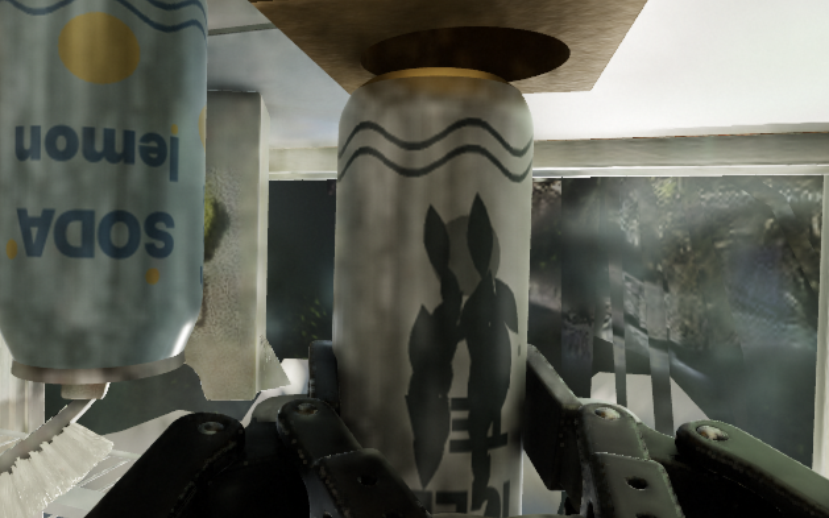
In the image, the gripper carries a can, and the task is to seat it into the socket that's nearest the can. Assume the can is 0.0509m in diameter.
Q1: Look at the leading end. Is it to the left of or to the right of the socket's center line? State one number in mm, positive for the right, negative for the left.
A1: -7
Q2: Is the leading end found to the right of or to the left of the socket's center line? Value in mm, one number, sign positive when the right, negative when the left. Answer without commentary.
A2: -7
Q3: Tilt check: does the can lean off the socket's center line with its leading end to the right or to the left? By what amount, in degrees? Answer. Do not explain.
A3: 0°
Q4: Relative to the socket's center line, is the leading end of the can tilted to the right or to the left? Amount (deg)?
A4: 0°
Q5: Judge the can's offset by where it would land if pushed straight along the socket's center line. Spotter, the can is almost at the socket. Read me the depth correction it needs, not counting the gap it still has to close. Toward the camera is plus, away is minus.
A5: +6 mm
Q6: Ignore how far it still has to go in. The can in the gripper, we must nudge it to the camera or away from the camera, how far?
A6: To the camera, 6 mm.
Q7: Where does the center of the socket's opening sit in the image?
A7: (461, 61)
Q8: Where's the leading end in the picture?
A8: (435, 87)
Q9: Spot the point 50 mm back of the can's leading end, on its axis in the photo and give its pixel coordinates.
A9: (429, 274)
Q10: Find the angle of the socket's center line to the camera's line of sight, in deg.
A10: 74°
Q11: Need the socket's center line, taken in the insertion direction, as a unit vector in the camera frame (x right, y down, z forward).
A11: [0.02, -1.00, -0.02]
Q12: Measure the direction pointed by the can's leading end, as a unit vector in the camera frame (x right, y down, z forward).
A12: [0.03, -1.00, -0.01]
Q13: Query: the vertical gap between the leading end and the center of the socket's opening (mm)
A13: 5 mm
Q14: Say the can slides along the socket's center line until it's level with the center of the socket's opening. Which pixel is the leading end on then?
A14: (435, 69)
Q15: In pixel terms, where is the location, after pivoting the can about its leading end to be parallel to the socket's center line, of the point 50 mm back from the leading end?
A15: (430, 274)
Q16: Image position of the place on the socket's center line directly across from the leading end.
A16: (461, 80)
